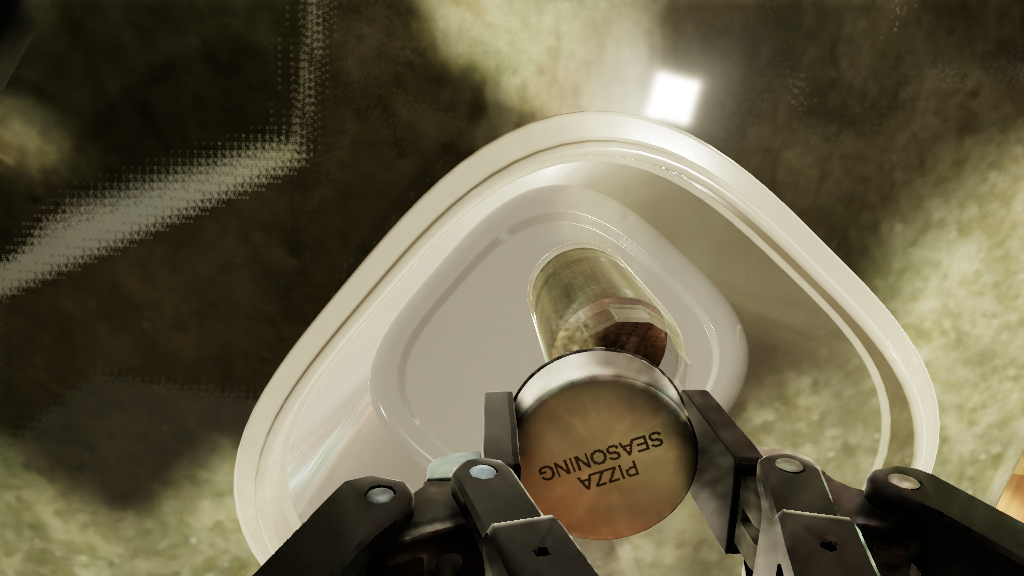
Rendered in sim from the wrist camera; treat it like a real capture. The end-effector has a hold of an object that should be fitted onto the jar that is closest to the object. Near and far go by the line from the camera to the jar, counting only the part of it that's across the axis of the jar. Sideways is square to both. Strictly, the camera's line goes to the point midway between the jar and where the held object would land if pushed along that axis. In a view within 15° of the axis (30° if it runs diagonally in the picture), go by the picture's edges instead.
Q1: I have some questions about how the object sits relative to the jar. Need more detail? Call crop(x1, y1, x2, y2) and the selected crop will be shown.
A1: crop(380, 236, 720, 576)
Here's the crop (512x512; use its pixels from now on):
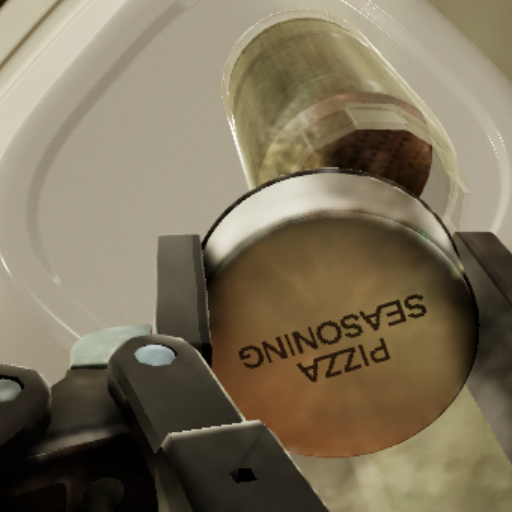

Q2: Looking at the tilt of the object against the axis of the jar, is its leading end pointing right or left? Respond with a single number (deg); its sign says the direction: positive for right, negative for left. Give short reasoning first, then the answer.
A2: Leading end at (325, 291)
10 mm back along its center line: (332, 324)
If it were straight, that would be at (338, 323)
The difference has a component of 5.0 px left
At about 6.45 px/mm, that's 5.0 / 6.45 = 0.8 mm
Its rear end leans asin(0.8 / 10) = 5° that way, so its leading end points right
So: 5
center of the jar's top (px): (372, 215)
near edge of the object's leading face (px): (270, 177)
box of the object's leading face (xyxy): [190, 166, 462, 406]
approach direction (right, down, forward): [-0.07, -0.29, 0.95]
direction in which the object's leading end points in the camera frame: [0.01, -0.31, 0.95]
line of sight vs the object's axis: 31 deg
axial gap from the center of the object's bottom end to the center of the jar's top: 22.5 mm
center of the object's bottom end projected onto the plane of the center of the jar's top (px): (302, 231)
